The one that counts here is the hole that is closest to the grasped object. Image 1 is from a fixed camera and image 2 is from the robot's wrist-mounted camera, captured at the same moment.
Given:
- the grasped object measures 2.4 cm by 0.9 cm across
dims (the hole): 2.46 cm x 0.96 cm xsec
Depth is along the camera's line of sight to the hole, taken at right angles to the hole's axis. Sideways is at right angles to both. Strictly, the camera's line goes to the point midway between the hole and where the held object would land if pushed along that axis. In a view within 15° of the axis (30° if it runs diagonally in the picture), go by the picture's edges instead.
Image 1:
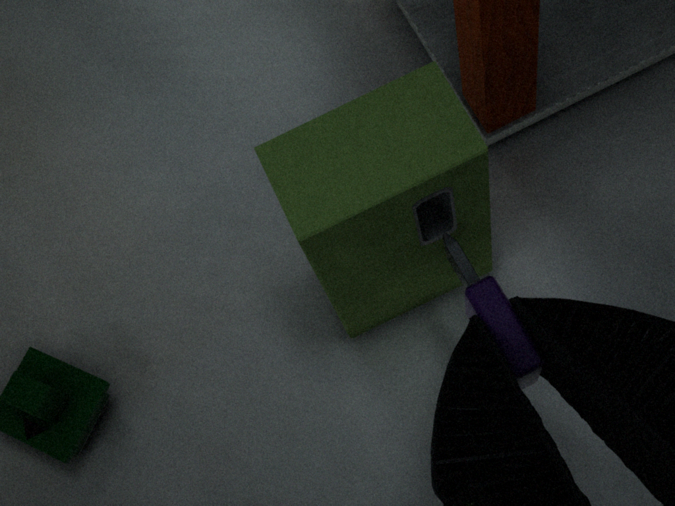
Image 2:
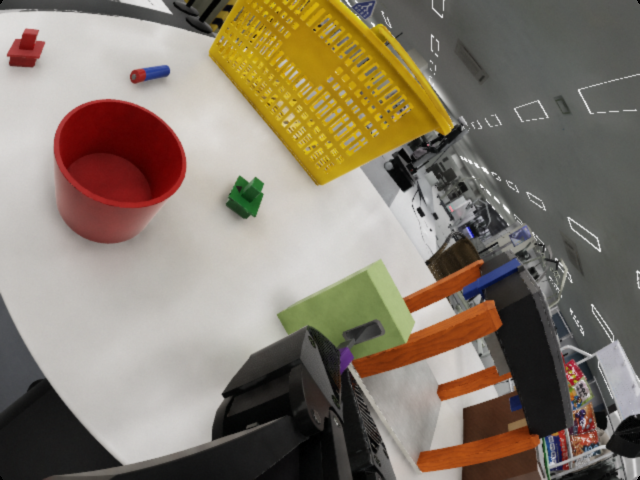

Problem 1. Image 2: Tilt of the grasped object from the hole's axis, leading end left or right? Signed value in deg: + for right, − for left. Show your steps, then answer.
Leading end at (350, 340)
10 mm back along its center line: (343, 348)
If it were straight, that would be at (344, 347)
The difference has a component of 0.0 px left
At about 1.59 px/mm, that's 0.0 / 1.59 = 0.0 mm
Its rear end leans asin(0.0 / 10) = 0° that way
Answer: 0
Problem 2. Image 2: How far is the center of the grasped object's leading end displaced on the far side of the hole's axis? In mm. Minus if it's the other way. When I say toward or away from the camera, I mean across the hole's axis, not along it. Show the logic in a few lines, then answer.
Image 2: leading end at (350, 340), hole at (363, 333)
Image 1: leading end at (444, 237), hole at (435, 217)
Let g be the gap along the axis, d the offset away from image 2's camera, and s the offset to the right in image 2
s ≈ -3.5 mm
In image 2 it looks 8.6 mm out along the axis: 0.58 g + 0.82 d + 0.01 s = 8.6
In image 1 it looks 6.0 mm out along the axis: 0.92 g + 0.38 d - 0.13 s = 6.0
Solving: g = 2.4 mm, d = 8.9 mm
Answer: 8.9
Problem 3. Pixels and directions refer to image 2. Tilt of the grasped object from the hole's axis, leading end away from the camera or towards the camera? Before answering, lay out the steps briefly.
If it were straight, the grasped object would be seen about 38° from end-on
It's seen about 43° from end-on
Its rear end leans 43 - 38 = 5° away from the camera, so its leading end points towards the camera
Answer: Towards
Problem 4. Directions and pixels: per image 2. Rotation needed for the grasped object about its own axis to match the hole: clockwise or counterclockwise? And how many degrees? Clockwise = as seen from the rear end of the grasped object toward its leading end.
Clockwise, 1 deg
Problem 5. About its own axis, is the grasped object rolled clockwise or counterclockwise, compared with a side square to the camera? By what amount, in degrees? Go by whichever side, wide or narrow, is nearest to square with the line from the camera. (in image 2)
Clockwise, 25 deg
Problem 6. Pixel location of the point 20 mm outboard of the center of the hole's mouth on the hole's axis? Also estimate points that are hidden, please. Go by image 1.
(470, 279)
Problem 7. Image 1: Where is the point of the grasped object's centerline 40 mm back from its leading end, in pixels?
(519, 363)
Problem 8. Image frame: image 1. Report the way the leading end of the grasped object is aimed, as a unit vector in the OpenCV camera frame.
[-0.45, -0.83, 0.34]
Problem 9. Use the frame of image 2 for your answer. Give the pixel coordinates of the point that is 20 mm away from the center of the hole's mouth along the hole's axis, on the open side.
(350, 348)
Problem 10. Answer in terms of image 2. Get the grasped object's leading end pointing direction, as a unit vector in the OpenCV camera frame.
[0.52, -0.24, 0.82]
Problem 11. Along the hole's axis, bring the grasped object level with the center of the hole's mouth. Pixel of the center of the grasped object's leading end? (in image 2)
(351, 338)
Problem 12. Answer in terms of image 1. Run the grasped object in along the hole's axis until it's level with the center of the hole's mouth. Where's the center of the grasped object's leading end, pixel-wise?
(440, 230)
